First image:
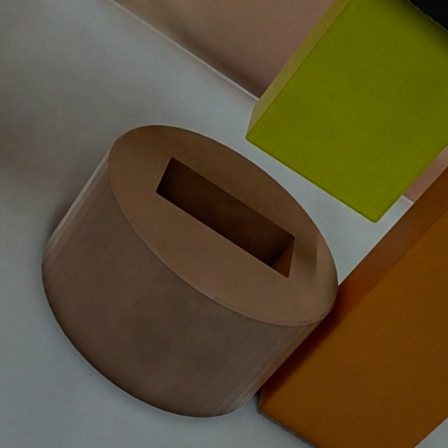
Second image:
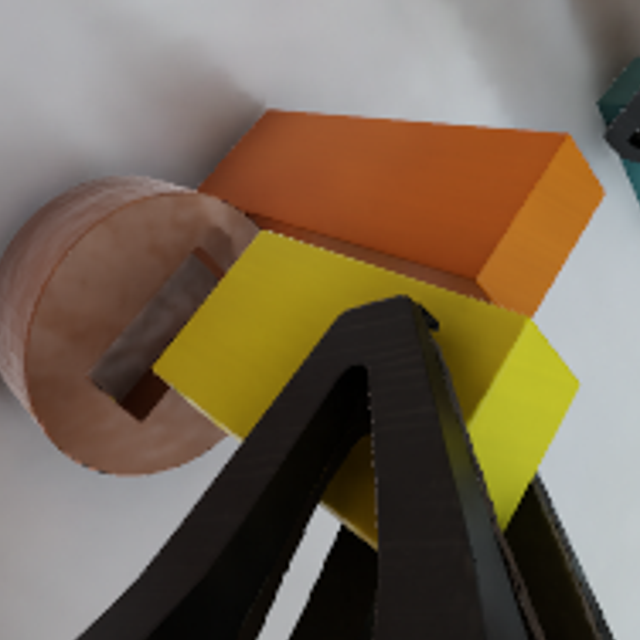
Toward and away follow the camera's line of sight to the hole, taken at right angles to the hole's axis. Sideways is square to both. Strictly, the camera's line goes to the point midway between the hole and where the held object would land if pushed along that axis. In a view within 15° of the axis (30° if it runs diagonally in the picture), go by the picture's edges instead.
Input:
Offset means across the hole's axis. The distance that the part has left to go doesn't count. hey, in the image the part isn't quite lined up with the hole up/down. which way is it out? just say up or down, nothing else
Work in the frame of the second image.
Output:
up
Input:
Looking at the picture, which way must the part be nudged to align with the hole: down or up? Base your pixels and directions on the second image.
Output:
Down
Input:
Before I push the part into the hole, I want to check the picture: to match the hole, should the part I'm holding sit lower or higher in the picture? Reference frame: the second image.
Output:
lower
